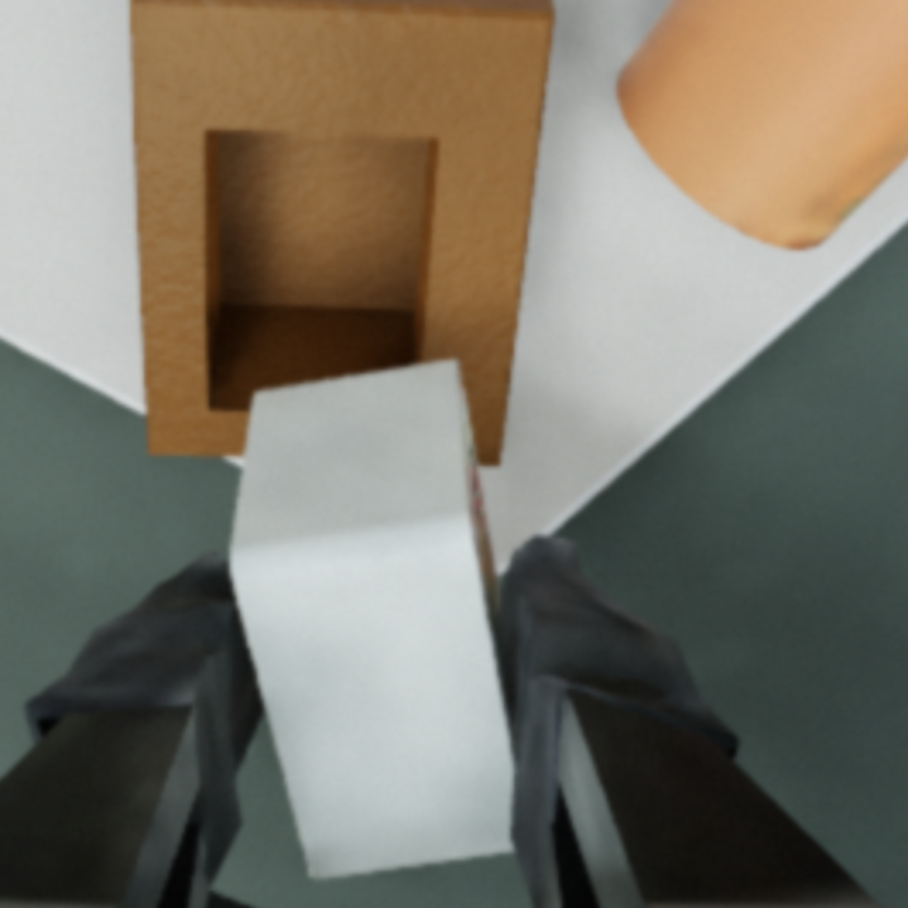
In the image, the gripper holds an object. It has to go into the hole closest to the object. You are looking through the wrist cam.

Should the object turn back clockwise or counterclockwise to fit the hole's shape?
clockwise

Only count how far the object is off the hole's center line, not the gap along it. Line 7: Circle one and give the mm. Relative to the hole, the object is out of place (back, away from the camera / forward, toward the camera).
Back, away from the camera, 3 mm

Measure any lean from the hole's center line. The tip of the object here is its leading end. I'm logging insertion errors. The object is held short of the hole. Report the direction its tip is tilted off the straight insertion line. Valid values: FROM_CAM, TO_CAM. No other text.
FROM_CAM

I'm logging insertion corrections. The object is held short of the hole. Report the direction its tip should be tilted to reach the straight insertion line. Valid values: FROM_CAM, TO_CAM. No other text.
TO_CAM

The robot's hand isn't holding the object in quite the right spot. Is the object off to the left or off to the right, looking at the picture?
It's off to the right.

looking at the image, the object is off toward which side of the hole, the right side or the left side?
the right side
